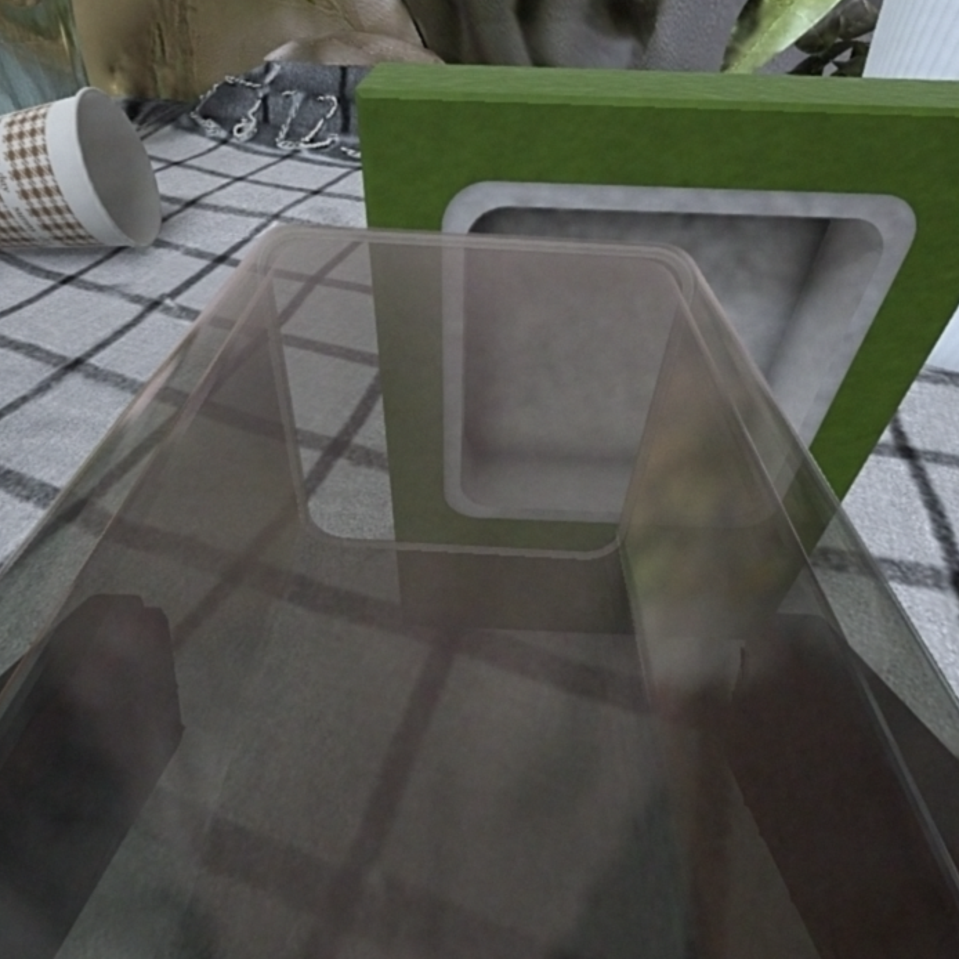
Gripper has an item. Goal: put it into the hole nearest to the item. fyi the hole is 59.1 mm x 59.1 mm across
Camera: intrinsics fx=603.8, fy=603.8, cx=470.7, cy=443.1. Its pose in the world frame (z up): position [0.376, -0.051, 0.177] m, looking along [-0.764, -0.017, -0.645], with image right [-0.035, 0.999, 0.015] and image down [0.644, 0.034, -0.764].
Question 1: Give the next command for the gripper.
Swing the item's back end 2.8° to the far side, pivoting on its leading end. Move the item 27.4 mm right and 6.1 mm to the far side. Then slide it straight in.
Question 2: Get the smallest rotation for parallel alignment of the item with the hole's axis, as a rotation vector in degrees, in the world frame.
[0, 3, 0]
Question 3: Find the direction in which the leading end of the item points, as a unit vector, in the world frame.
[-1.00, -0.01, -0.05]
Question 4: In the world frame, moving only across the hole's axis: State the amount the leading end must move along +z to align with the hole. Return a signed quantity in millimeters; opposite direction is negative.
-0.4
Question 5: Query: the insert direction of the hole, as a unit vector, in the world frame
[-1.00, 0.00, 0.00]
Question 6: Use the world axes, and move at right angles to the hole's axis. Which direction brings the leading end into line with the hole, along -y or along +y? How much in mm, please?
+y, 28.0 mm
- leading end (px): (468, 421)
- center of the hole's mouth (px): (637, 390)
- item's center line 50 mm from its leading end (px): (450, 745)
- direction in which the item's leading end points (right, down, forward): [0.03, -0.60, 0.80]
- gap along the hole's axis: 10.6 mm
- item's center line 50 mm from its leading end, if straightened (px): (447, 758)
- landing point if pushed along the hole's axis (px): (470, 382)
